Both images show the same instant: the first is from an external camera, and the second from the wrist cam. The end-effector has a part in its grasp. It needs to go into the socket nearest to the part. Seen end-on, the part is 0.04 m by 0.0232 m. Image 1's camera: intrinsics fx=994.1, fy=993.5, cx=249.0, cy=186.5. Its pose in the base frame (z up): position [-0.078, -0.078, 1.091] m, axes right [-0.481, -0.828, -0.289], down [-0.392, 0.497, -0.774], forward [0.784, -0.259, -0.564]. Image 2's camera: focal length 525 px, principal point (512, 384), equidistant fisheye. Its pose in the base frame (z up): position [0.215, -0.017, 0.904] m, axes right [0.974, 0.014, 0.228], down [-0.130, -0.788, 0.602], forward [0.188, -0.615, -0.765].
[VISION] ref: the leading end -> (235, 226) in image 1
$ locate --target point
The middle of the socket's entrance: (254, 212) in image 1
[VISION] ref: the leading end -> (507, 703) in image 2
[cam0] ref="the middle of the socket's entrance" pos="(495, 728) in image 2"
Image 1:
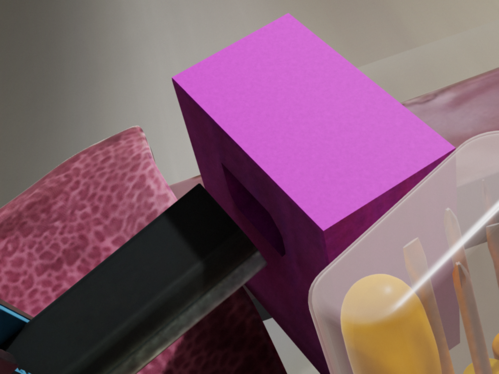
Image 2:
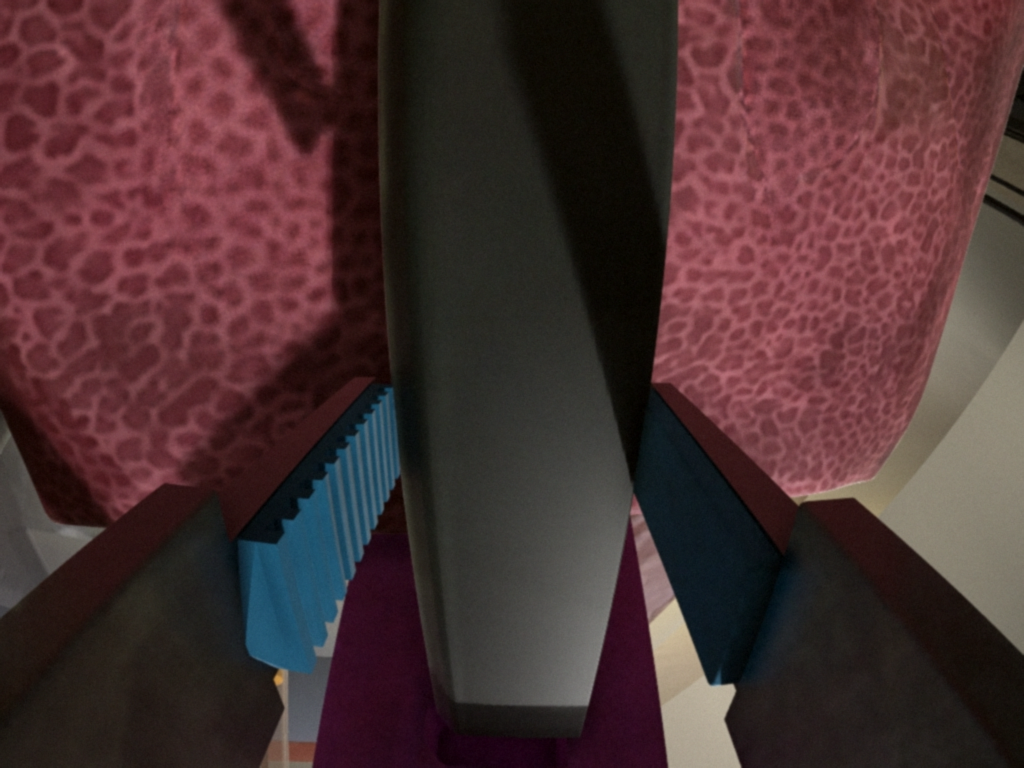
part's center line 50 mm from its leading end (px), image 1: (137, 307)
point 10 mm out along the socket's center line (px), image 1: (233, 225)
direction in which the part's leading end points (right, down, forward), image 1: [0.77, -0.63, 0.09]
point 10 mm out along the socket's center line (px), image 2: (494, 720)
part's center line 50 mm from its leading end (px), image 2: (510, 591)
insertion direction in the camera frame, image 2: [-0.01, 0.79, 0.62]
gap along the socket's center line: 8 mm
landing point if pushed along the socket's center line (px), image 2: (507, 710)
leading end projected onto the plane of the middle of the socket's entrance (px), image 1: (251, 216)
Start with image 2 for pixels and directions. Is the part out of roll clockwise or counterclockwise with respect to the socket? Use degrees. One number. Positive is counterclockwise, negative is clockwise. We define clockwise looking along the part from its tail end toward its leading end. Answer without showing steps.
-1.1
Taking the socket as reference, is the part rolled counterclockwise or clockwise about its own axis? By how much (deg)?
clockwise, 1.1°
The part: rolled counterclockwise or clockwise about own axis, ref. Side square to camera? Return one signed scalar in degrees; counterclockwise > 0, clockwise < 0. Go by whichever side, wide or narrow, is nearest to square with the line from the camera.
-0.6
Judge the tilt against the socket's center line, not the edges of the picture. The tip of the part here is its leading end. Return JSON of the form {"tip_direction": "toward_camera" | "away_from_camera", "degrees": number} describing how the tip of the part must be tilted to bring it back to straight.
{"tip_direction": "away_from_camera", "degrees": 12.8}
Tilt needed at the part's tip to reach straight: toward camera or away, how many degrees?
Away, 12.8°
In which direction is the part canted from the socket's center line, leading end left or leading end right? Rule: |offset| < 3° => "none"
none
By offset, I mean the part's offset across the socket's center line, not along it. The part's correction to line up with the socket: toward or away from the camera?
Toward
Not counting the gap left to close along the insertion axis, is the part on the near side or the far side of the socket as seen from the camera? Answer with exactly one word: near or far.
far
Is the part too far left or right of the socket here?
right
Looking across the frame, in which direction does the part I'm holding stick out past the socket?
To the right.
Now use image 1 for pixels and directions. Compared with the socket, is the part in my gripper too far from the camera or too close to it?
It's too far from the camera.
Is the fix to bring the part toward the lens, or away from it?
Toward the lens, 7 mm.
